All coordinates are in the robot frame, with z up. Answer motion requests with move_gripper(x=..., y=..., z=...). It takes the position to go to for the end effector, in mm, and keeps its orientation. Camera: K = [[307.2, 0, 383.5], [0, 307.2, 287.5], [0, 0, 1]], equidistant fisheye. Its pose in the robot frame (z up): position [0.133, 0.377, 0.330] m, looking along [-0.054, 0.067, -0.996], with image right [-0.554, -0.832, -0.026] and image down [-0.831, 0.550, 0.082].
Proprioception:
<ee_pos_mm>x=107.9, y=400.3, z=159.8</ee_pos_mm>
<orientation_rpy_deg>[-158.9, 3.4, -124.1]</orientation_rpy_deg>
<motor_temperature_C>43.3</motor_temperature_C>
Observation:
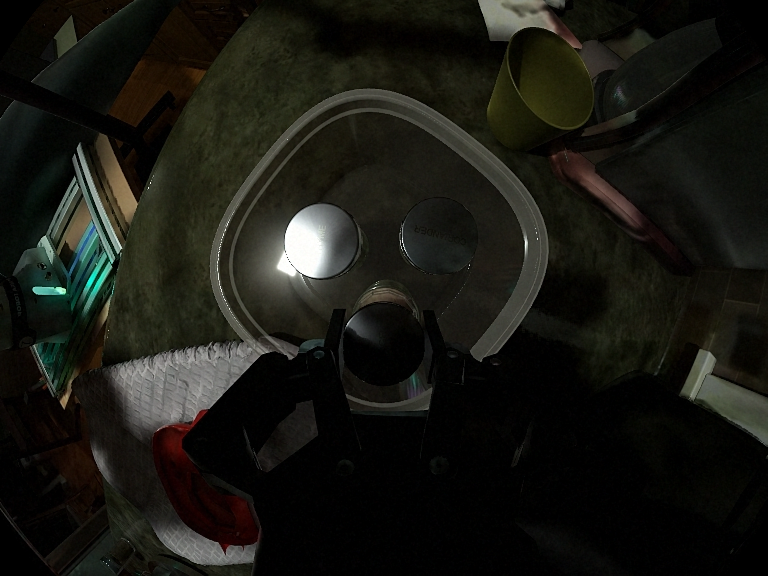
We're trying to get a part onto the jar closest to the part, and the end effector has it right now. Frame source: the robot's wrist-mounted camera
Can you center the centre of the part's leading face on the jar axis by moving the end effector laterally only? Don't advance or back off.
move_gripper(x=114.9, y=394.6, z=159.8)
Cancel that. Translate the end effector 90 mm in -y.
move_gripper(x=107.9, y=310.3, z=159.8)
